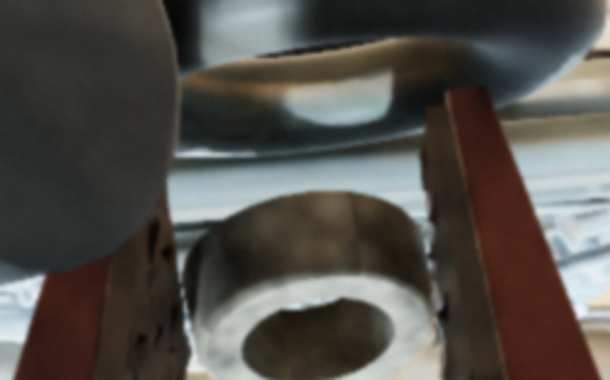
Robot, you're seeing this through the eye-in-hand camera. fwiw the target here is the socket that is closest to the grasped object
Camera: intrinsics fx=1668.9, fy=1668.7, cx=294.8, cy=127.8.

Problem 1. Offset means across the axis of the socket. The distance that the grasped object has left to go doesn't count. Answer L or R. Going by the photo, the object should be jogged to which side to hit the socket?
R
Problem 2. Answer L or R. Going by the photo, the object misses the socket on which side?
L
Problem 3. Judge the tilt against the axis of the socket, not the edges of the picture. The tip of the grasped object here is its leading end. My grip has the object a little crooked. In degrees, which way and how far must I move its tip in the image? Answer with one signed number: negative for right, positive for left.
-3°
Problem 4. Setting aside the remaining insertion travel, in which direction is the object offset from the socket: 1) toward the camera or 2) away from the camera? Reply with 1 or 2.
2
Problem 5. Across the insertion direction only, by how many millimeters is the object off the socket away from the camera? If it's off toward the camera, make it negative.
+9 mm
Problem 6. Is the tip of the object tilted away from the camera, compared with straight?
Yes
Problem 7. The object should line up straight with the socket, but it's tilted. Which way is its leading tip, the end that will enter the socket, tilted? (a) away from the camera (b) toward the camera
a
